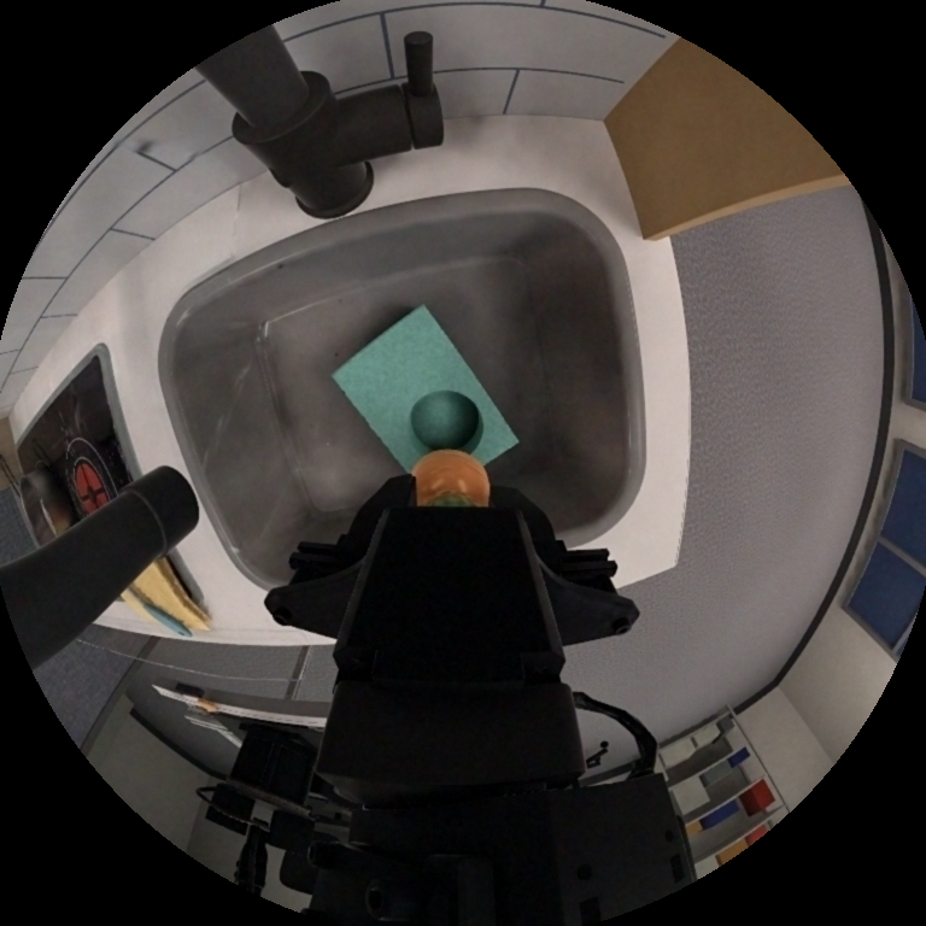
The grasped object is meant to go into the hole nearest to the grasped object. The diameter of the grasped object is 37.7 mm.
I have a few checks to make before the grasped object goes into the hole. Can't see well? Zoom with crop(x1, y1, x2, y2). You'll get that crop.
crop(330, 320, 580, 570)
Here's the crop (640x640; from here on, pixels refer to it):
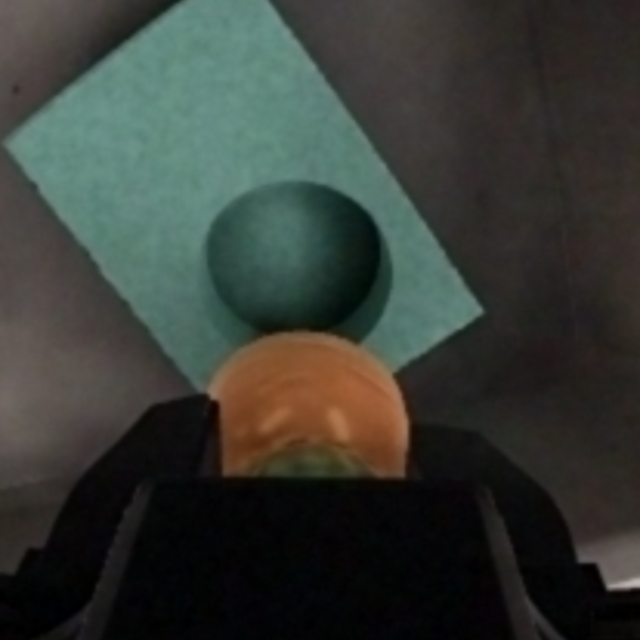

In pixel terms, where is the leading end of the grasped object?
(303, 419)

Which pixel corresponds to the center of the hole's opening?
(294, 276)

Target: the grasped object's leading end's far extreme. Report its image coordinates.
(308, 499)

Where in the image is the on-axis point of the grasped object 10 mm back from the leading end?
(305, 447)

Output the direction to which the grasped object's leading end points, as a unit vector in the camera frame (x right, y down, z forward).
[-0.07, -0.46, 0.89]

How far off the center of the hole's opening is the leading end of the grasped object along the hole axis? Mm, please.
Can't tell exactly when looking along the axis: roughly 17 to 36 mm. A side view would help.

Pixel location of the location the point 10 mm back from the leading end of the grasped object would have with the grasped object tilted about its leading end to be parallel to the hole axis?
(304, 441)

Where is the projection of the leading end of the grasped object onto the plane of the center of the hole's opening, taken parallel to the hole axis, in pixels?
(300, 374)

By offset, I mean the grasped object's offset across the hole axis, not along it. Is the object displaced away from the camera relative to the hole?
Yes

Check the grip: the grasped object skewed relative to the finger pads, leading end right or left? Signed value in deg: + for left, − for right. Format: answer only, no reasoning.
+4

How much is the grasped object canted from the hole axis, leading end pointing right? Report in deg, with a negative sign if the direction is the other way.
0

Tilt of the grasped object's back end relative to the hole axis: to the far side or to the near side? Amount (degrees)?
8° to the far side
